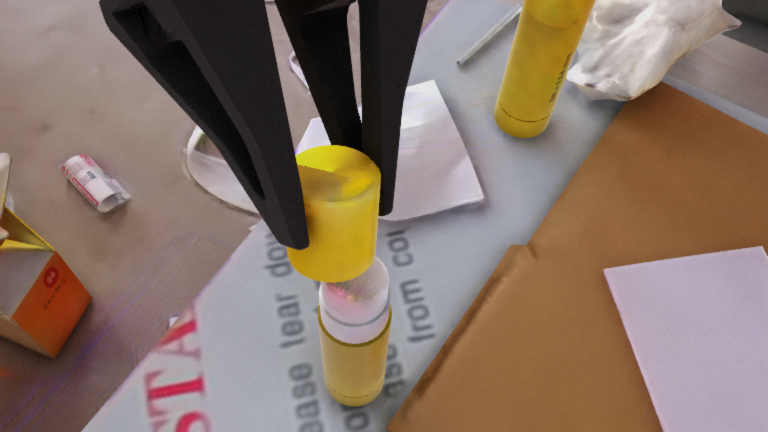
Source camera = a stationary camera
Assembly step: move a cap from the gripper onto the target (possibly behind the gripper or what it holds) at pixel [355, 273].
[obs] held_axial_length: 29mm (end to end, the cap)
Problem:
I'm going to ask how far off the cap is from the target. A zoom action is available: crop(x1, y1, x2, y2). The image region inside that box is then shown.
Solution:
crop(230, 150, 460, 380)
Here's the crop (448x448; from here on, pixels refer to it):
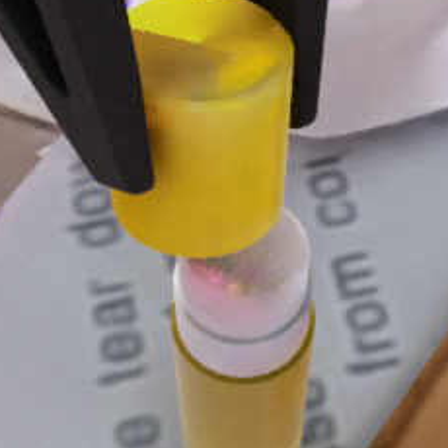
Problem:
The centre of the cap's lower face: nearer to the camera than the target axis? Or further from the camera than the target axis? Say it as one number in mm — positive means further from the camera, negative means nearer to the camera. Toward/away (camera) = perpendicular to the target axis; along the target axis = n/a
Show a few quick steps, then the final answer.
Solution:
Lower end at (197, 193), target at (244, 239)
Gap along the axis ≈ 7.2 mm
Pushed straight on, it lands at (199, 216)
Its miss has a component of 24.3 px further from the camera
Scale that way ≈ 5.8 px/mm
Offset = 24.3 / 5.8 = 4.2 mm
Answer: 4.2
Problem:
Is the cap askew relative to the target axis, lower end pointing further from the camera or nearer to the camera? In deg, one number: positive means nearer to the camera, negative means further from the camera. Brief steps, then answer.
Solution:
Lower end at (197, 193)
20 mm back along its center line: (198, 93)
If it were straight, that would be at (194, 123)
The difference has a component of 33.4 px further from the camera
At about 6.1 px/mm, that's 33.4 / 6.1 = 5.5 mm
Its tail end leans asin(5.5 / 20) = 16° that way, so its lower end points nearer to the camera
Answer: 16
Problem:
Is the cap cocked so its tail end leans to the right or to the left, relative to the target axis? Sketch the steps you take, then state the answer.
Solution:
Lower end at (197, 193)
20 mm back along its center line: (198, 93)
If it were straight, that would be at (194, 123)
The difference has a component of 4.1 px to the right
At about 7.24 px/mm, that's 4.1 / 7.24 = 0.6 mm
Its tail end leans asin(0.6 / 20) = 2° that way, so its lower end points to the left
Answer: Right
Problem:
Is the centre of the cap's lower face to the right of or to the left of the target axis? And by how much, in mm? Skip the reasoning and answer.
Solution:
Left, 6.9 mm
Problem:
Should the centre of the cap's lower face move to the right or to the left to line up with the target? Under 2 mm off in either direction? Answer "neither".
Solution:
Right
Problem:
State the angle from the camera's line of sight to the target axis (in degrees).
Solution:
27 degrees
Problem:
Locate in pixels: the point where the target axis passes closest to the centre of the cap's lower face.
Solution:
(244, 217)
